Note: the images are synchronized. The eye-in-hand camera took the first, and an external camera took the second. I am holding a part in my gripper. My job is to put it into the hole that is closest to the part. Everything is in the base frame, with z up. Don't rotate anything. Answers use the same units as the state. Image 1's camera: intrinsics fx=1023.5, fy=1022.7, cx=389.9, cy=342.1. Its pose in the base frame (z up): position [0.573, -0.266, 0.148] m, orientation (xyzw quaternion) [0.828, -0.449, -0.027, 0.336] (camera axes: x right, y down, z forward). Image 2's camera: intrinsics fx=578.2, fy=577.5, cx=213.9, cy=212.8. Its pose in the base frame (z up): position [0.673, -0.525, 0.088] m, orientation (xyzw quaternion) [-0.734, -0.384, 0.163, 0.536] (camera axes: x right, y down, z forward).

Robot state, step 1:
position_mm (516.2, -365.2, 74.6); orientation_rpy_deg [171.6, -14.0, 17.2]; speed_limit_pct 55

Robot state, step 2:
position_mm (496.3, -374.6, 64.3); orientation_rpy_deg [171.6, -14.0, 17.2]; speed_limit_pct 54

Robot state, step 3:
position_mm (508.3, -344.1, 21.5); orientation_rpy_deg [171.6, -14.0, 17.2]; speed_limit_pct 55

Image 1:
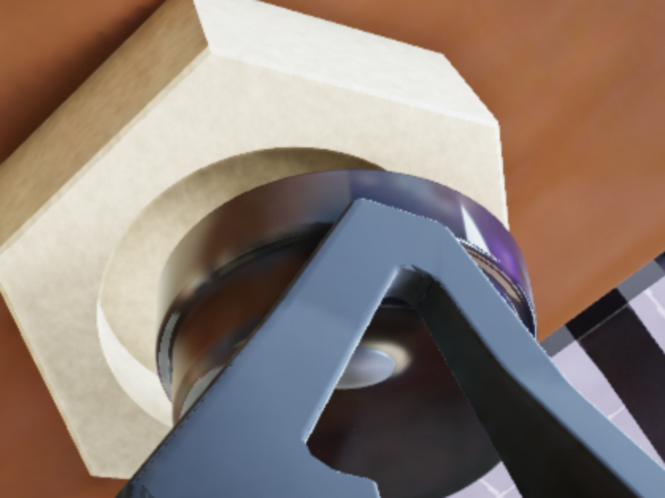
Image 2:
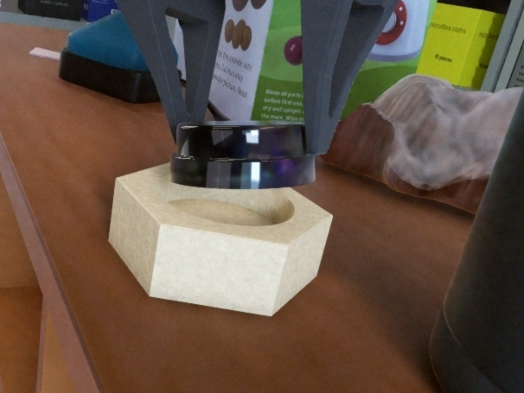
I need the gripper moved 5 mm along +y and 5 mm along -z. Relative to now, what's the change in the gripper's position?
(0.0, 5.0, -5.0)

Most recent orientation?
[171.6, -14.0, 17.2]

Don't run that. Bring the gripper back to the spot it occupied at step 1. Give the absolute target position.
(516.2, -365.2, 74.6)
